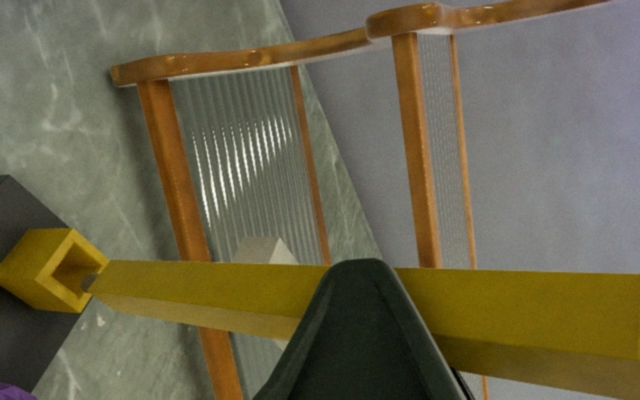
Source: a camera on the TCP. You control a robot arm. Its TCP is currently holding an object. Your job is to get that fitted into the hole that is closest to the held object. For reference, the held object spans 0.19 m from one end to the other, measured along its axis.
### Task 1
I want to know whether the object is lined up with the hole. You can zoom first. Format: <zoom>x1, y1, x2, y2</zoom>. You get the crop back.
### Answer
<zoom>0, 170, 190, 360</zoom>
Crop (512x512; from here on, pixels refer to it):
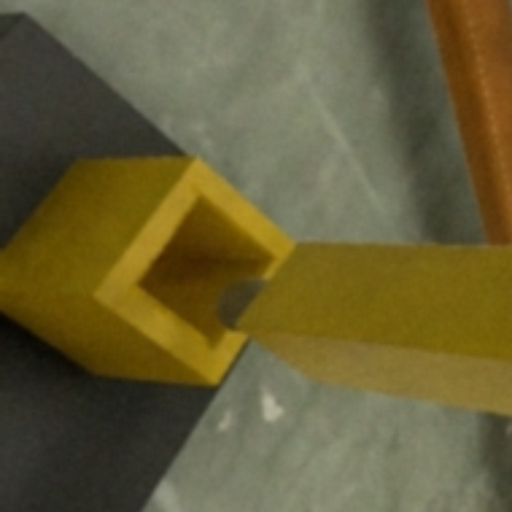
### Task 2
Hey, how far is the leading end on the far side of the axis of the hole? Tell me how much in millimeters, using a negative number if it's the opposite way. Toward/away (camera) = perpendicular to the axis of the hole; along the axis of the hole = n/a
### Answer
-3.5
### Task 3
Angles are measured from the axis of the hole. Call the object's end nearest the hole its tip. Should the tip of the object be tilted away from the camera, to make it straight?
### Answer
No
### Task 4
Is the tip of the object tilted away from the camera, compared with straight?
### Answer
Yes
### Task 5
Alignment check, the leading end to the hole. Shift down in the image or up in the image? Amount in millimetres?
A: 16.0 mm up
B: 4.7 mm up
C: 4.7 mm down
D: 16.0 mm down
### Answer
B
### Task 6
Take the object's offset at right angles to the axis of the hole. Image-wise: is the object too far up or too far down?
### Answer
Too far down
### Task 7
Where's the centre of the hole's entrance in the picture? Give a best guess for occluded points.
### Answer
(207, 271)
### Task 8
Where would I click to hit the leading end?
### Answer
(235, 303)
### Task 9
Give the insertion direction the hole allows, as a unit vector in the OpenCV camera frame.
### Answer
[-0.90, 0.04, 0.44]
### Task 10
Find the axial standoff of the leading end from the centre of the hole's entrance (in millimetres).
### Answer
11.9 mm
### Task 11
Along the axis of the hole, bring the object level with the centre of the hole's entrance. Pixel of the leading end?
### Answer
(182, 301)
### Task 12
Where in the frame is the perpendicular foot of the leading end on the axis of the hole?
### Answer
(259, 273)
